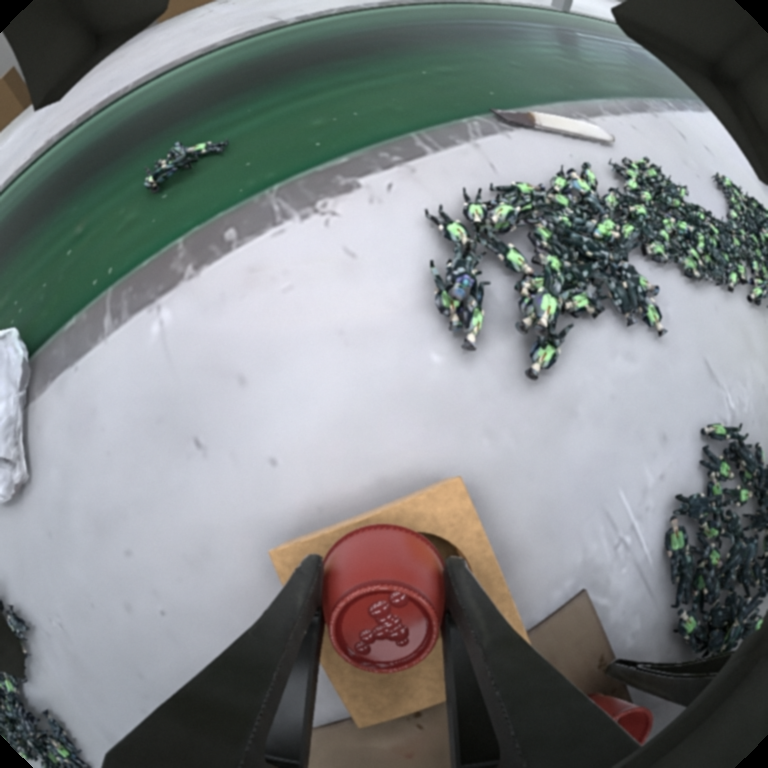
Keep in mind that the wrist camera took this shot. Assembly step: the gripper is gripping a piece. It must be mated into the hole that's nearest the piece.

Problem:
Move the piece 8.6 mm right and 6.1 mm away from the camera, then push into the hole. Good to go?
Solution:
Not yet. Tilt the piece's back end 6° toward the camera, pivoting on its leading end. Then make that move, and slide it straight in.
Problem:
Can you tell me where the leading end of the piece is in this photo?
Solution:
(383, 582)
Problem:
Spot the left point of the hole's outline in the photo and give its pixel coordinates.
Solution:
(351, 601)
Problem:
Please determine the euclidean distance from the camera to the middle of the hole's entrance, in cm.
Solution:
12.1 cm
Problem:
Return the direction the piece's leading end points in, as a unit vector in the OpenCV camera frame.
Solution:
[-0.01, 0.17, 0.99]
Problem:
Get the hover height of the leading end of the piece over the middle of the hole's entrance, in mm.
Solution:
5.4 mm
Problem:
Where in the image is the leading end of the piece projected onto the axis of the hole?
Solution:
(414, 595)
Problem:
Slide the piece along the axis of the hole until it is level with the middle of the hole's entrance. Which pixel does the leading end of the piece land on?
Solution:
(383, 578)
